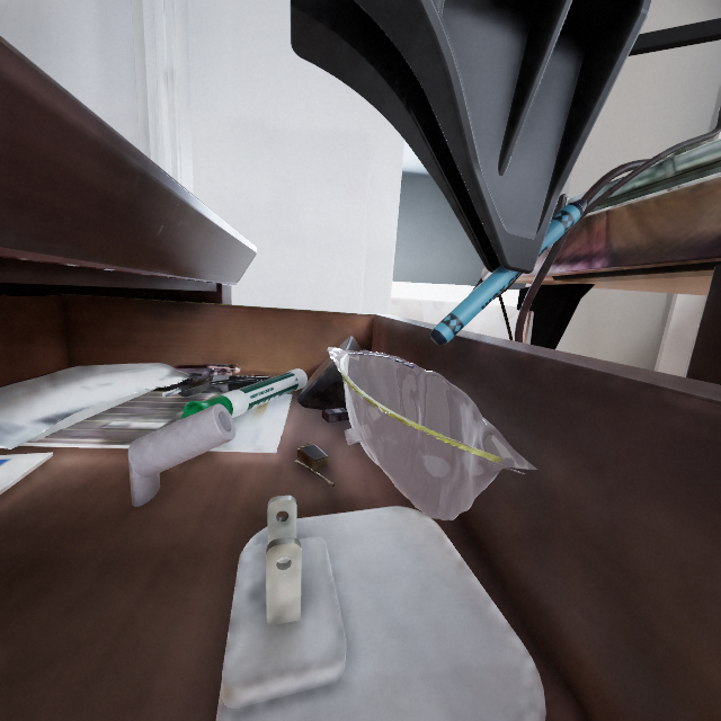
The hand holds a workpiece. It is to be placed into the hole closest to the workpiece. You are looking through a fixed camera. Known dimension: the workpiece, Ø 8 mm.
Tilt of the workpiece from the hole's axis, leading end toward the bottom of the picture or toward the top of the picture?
Down

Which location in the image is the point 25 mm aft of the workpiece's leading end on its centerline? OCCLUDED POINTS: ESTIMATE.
(480, 298)

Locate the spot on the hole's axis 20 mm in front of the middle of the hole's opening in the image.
(271, 401)

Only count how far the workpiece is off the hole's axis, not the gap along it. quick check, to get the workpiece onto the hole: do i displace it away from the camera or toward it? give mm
away from the camera, 8.0 mm

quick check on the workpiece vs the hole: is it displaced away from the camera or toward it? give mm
toward the camera, 8.0 mm

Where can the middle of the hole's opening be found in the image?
(225, 421)

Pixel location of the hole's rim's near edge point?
(220, 423)

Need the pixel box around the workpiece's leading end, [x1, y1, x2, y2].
[427, 334, 440, 347]

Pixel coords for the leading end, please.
(434, 341)

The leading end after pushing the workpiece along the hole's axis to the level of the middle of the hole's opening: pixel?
(221, 436)

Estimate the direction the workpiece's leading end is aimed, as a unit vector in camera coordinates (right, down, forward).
[-0.73, 0.68, -0.04]

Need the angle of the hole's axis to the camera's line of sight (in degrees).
67°

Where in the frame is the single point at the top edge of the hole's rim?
(220, 411)

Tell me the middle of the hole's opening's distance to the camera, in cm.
13.9 cm
